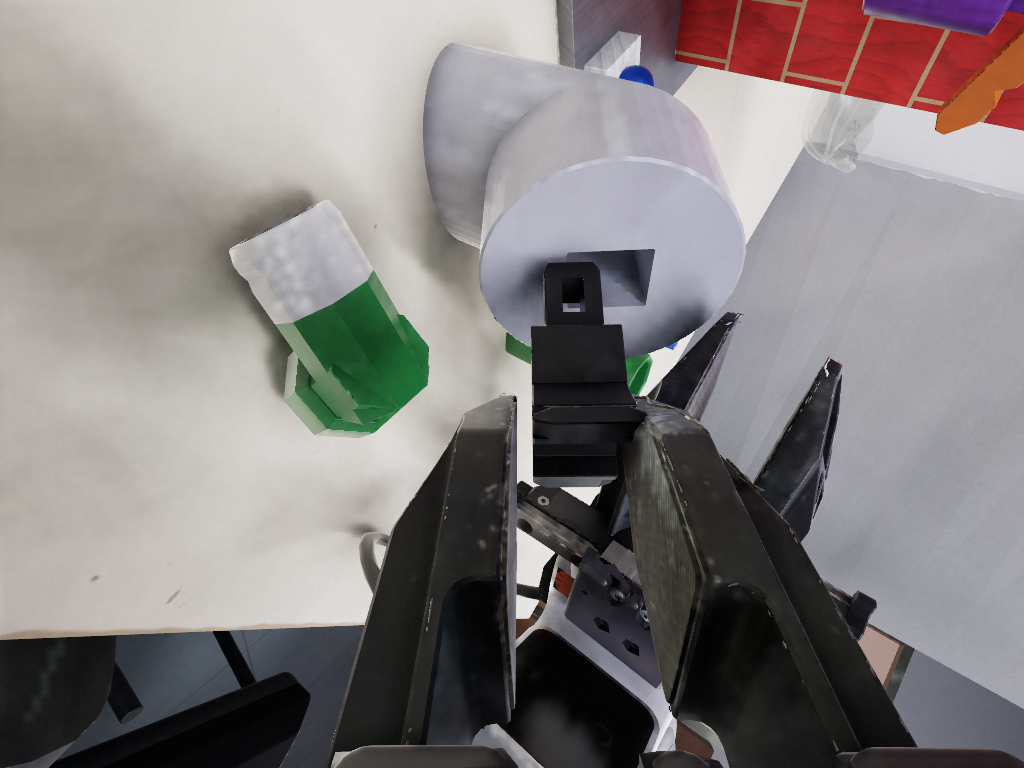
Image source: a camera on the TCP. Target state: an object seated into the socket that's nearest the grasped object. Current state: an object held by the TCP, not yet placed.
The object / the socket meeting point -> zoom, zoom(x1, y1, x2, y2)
zoom(360, 130, 730, 500)
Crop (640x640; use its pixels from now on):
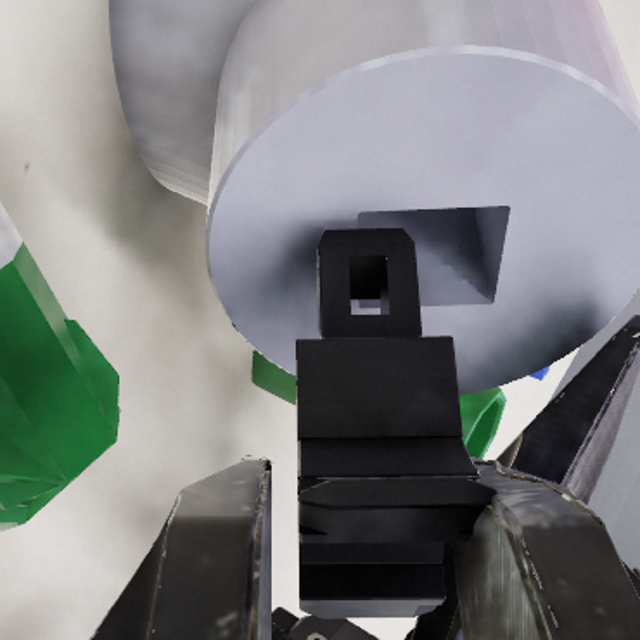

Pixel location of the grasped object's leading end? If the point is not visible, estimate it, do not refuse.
(363, 246)

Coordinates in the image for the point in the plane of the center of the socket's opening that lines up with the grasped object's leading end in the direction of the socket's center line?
(362, 237)

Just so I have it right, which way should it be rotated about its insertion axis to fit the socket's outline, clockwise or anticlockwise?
Anticlockwise

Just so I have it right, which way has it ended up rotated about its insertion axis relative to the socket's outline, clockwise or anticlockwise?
Clockwise

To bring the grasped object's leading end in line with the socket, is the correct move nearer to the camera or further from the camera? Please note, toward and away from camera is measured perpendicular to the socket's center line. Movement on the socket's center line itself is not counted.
further

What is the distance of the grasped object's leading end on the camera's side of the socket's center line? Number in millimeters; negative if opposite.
5.4

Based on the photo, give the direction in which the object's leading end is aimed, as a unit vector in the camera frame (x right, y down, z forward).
[0.00, -0.92, 0.40]

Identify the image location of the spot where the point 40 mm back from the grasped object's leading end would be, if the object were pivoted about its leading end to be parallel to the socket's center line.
(379, 504)

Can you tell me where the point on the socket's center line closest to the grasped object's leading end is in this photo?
(430, 268)

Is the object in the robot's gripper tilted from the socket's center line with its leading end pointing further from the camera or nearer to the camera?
nearer

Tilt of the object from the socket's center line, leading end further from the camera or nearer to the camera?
nearer

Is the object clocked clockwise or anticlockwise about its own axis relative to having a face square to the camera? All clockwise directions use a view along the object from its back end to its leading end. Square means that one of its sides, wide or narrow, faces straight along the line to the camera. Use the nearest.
clockwise

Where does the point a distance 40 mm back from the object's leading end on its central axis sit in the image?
(378, 541)

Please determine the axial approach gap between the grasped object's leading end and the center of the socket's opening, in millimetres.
1.7 mm

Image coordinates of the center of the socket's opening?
(429, 260)

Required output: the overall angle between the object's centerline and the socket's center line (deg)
13°
